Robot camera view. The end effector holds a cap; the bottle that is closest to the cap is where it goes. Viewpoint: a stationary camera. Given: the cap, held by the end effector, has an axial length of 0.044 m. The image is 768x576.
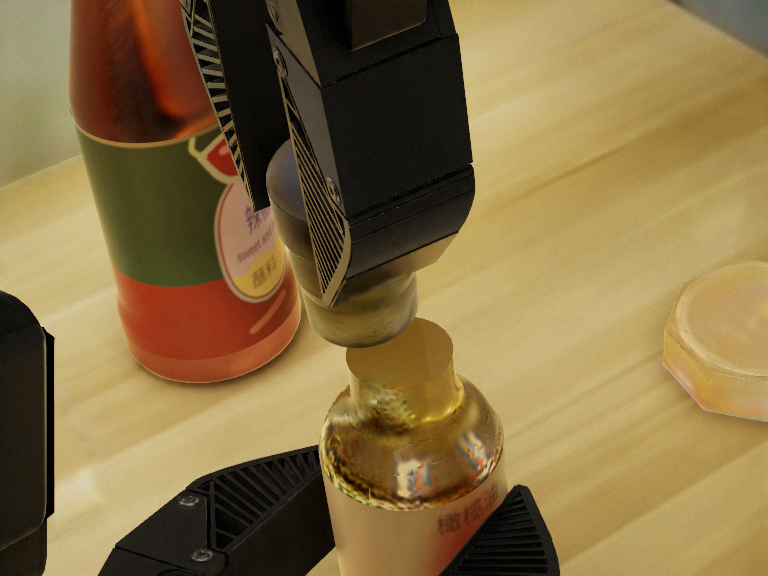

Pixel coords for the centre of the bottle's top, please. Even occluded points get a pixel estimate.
[399, 351]
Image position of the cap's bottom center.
[363, 305]
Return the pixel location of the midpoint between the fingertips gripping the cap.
[342, 233]
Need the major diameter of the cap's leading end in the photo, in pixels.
113
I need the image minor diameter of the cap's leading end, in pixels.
84
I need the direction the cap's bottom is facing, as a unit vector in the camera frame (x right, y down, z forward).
[0.11, 0.67, 0.73]
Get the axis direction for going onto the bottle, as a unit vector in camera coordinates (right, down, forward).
[0.11, 0.77, 0.63]
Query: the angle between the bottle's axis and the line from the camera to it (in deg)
48
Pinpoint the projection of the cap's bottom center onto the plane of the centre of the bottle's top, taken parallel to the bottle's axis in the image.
[365, 321]
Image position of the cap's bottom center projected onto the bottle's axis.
[397, 335]
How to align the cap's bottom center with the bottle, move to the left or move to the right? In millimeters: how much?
7 mm right
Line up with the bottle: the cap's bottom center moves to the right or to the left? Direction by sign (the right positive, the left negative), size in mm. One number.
7
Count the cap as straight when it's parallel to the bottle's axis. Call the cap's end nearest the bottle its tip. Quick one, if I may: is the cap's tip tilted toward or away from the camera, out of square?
Away
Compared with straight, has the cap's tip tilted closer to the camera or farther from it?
Farther from the camera.
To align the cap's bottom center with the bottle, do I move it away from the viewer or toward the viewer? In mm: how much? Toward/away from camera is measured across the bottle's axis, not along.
12 mm toward
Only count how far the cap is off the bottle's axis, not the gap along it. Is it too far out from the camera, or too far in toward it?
Too far out from the camera, 12 mm.
